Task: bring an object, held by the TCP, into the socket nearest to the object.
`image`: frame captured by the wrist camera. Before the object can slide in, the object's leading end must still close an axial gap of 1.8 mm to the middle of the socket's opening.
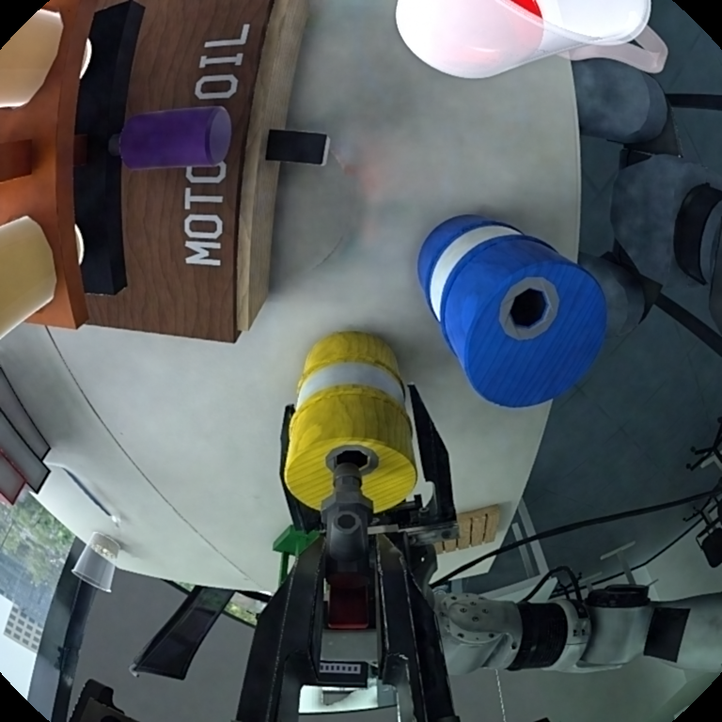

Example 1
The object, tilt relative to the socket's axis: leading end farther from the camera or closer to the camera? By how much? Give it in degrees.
Farther, 5°
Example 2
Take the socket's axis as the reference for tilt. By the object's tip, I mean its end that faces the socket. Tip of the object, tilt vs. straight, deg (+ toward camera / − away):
-5°
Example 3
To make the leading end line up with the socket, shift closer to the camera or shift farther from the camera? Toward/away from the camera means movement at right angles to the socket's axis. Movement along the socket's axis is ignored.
Closer
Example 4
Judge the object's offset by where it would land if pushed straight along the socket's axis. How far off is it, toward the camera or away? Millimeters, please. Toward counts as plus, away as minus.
-3 mm
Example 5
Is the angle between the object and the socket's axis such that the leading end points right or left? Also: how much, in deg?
0°
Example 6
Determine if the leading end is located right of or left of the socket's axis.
Left
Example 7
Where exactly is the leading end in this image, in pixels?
(347, 469)
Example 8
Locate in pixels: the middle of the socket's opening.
(352, 461)
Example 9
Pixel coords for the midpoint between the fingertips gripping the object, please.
(347, 534)
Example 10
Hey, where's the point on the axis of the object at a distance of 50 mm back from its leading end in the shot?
(347, 581)
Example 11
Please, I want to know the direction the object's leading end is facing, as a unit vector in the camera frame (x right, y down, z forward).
[-0.03, -0.48, 0.88]
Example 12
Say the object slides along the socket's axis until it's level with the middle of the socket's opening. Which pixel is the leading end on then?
(347, 466)
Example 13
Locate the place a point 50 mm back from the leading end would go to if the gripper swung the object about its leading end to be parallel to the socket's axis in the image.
(348, 585)
